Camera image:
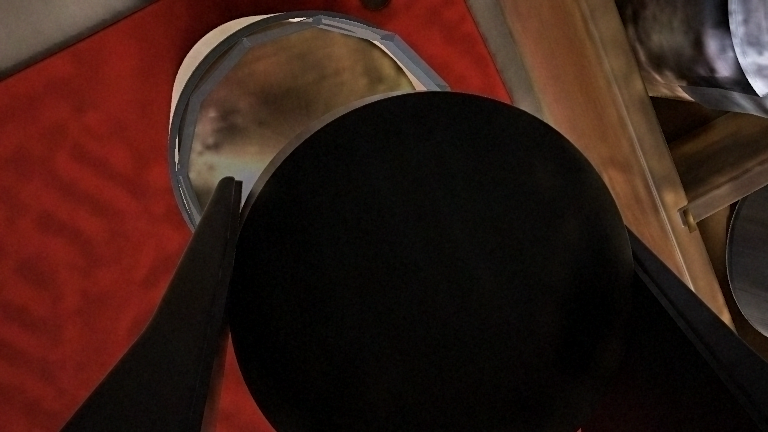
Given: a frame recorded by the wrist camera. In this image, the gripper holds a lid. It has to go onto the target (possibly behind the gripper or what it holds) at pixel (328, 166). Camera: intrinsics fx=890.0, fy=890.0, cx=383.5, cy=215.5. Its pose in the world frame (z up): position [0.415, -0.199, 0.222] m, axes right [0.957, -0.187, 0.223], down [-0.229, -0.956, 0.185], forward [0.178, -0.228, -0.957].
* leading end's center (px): (419, 280)
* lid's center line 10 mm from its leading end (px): (436, 296)
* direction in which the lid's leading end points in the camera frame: [-0.17, -0.13, 0.98]

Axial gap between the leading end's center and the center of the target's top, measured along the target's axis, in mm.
Hard to tell when looking along the axis: roughly 12 to 26 mm. A side view would settle it.
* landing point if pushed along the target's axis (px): (383, 245)
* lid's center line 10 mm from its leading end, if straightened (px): (440, 300)

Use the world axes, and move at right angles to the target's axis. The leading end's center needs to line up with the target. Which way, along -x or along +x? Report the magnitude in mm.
-x, 6.1 mm

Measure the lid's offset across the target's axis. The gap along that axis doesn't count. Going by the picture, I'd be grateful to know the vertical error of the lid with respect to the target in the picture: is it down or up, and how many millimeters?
Down, 12.7 mm

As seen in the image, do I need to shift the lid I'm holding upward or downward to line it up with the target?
upward

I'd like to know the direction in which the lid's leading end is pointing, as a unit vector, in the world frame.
[0.04, -0.07, -1.00]

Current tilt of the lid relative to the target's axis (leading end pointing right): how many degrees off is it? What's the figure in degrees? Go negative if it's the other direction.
3

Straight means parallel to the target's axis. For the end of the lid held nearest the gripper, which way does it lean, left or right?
left

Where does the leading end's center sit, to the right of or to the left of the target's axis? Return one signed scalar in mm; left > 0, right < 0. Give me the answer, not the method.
-8.6

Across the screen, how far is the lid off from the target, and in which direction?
8.6 mm to the right

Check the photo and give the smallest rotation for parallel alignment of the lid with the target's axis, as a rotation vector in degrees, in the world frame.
[4, 2, 0]

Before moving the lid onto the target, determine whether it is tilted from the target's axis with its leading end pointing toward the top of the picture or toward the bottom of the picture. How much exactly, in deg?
down, 3°

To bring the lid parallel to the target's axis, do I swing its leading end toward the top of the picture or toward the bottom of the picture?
up

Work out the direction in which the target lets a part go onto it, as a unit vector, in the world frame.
[0.00, 0.00, -1.00]
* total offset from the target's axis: 15.4 mm
